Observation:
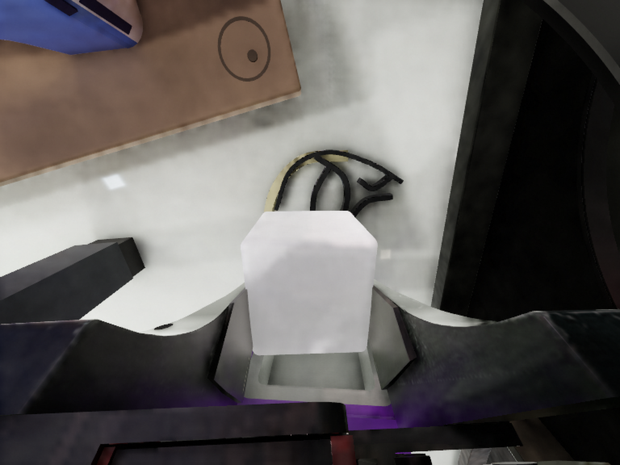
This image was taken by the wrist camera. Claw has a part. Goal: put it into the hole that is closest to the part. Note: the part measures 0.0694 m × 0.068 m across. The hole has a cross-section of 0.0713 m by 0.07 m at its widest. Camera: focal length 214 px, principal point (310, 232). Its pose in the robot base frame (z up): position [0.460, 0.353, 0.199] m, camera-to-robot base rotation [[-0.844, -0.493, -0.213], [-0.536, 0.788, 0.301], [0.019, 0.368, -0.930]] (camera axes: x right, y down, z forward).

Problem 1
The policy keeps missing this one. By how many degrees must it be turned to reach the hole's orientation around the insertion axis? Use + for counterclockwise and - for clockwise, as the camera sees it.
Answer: -5°
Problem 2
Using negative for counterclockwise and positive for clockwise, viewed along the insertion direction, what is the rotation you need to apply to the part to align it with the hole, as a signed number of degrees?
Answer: +5°
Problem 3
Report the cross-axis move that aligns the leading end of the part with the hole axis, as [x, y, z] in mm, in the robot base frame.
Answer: [-5.1, -3.2, 5.9]
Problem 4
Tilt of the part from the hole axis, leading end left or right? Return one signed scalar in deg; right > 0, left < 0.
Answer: 0
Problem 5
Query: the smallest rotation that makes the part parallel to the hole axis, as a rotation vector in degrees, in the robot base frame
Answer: [-3, -2, 0]
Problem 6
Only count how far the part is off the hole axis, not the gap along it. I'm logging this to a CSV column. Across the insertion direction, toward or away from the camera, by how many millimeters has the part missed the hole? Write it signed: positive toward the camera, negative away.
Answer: -5.7
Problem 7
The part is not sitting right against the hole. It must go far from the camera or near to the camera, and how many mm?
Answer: Near to the camera, by 5.7 mm.
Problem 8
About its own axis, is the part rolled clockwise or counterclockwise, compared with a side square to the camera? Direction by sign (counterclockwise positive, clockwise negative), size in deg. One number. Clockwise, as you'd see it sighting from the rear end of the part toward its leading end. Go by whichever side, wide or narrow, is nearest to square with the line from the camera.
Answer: +1
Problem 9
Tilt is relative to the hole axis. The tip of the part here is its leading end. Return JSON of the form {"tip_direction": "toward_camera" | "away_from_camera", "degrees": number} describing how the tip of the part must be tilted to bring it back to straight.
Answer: {"tip_direction": "away_from_camera", "degrees": 3}
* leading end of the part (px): (308, 317)
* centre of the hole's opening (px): (316, 338)
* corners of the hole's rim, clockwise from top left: (278, 304), (357, 307), (376, 390), (256, 384)
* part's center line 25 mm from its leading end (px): (308, 288)
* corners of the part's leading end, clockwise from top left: (269, 292), (345, 290), (365, 353), (253, 357)
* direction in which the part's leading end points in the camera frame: [0.00, 0.95, 0.32]
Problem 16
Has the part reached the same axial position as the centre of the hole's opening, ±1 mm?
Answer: no
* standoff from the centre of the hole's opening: 1.45 cm
